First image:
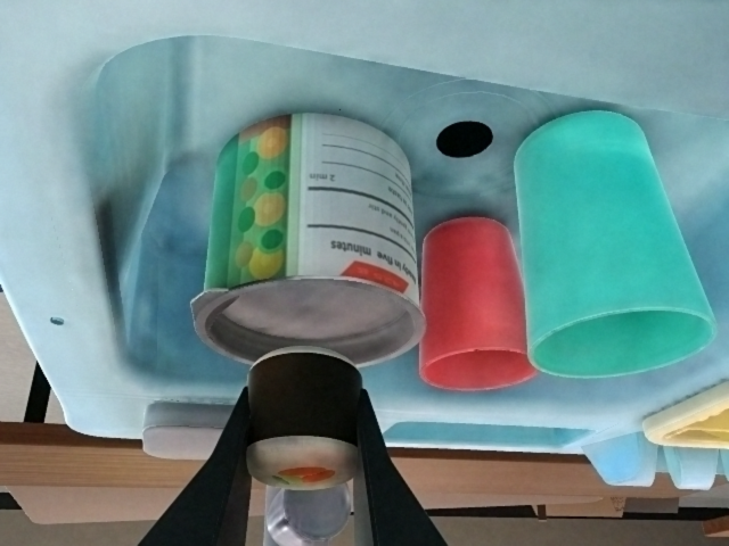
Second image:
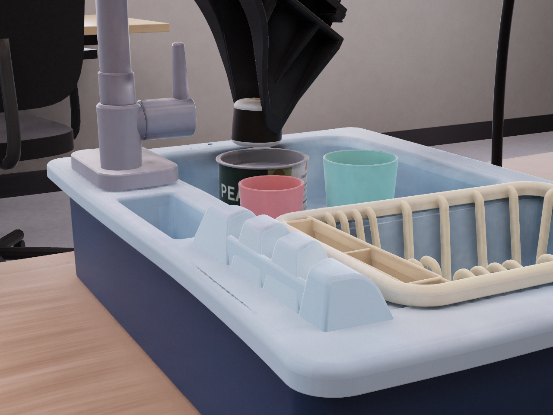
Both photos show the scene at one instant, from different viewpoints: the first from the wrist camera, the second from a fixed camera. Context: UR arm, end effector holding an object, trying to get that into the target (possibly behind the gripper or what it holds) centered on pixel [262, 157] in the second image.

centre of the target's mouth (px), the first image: (312, 331)
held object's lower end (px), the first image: (305, 366)
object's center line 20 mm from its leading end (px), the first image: (304, 432)
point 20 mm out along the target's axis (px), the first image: (311, 397)
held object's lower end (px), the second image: (255, 145)
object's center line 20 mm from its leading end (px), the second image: (257, 117)
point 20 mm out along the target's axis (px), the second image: (262, 129)
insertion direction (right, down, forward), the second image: [0.01, 0.96, 0.27]
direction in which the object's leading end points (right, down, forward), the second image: [-0.05, 0.97, 0.22]
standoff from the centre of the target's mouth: 9 mm
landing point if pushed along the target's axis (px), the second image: (256, 158)
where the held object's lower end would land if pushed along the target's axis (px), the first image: (306, 337)
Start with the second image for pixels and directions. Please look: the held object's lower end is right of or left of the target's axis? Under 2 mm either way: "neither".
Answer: left
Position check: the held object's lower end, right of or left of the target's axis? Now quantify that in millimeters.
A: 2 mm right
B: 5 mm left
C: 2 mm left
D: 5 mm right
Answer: B
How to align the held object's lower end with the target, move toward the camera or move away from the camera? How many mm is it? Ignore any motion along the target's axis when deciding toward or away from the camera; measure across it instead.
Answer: 1 mm away
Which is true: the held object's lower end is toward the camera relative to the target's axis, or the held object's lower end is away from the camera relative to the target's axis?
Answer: toward
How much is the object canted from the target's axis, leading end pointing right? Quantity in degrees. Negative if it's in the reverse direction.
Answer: -3.3
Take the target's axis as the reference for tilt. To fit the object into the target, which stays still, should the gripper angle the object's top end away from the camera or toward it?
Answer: Angle the top end 2.5 degrees toward the camera.
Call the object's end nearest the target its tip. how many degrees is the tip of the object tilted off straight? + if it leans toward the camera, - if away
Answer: +2.5°
